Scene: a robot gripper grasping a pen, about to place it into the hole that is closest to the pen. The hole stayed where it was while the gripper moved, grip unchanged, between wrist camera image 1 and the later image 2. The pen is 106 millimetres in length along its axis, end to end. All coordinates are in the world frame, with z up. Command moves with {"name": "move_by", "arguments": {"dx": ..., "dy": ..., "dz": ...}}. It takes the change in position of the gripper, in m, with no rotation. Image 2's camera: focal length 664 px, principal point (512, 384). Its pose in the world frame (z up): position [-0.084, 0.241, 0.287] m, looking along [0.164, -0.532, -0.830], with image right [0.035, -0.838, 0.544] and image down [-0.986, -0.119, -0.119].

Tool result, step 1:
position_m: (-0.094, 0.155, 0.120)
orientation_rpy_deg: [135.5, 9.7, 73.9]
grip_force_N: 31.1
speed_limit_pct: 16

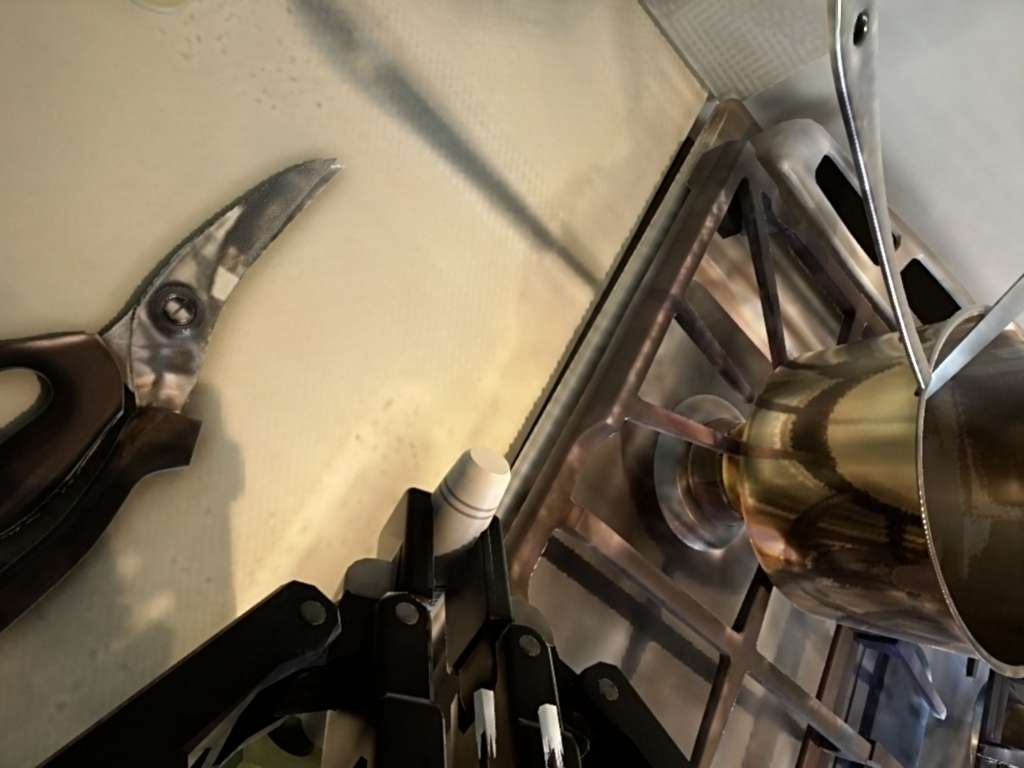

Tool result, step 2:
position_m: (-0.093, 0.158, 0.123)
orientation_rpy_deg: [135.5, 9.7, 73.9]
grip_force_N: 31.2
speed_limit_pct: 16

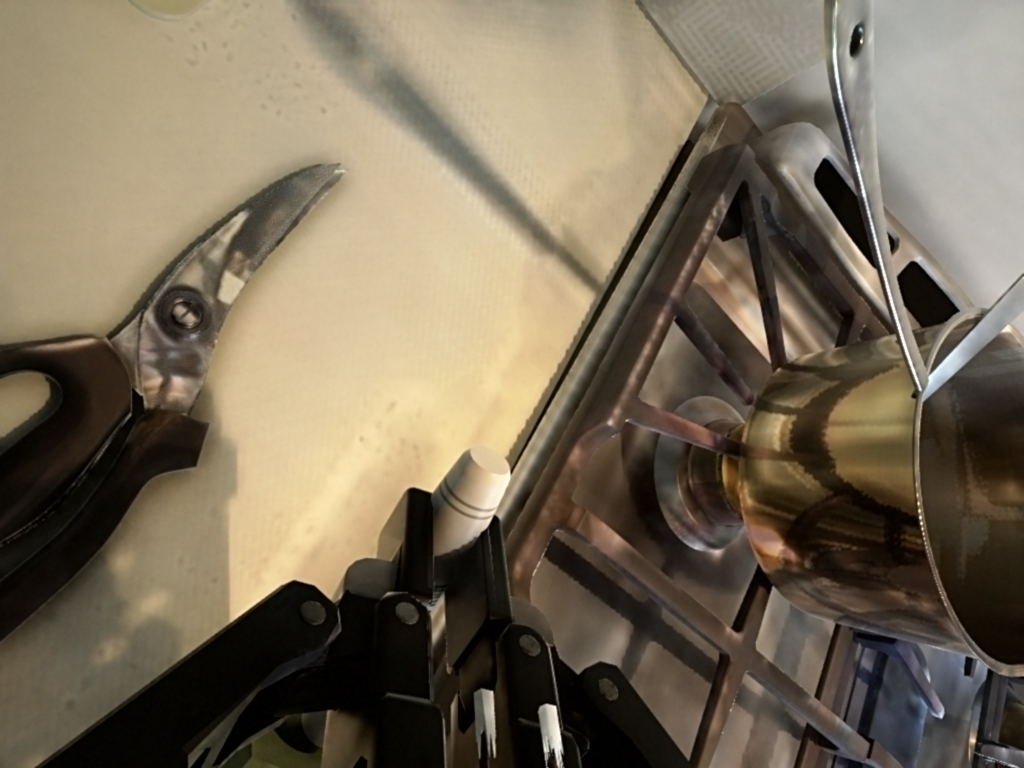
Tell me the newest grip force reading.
31.2 N
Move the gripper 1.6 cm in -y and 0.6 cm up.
{"name": "move_by", "arguments": {"dx": 0.000, "dy": -0.016, "dz": 0.006}}
